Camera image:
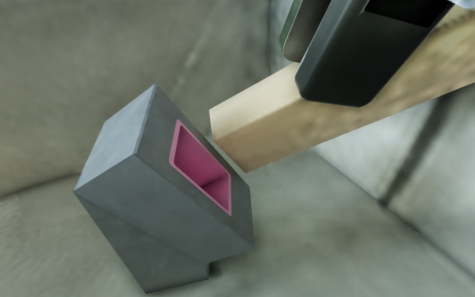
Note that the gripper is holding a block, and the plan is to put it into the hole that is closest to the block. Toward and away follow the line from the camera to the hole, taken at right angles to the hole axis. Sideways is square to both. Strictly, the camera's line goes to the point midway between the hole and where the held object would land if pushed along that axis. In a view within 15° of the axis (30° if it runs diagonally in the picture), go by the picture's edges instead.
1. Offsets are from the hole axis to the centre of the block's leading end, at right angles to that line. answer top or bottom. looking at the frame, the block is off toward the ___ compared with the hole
top
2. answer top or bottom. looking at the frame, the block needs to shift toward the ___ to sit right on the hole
bottom
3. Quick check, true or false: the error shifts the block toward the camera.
False
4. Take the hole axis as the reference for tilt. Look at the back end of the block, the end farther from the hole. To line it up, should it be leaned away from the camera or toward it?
Toward it
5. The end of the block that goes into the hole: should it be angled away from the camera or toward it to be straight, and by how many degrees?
Away from the camera, 2.4°
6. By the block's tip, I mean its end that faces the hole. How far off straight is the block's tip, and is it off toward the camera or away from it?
2.4°, toward the camera
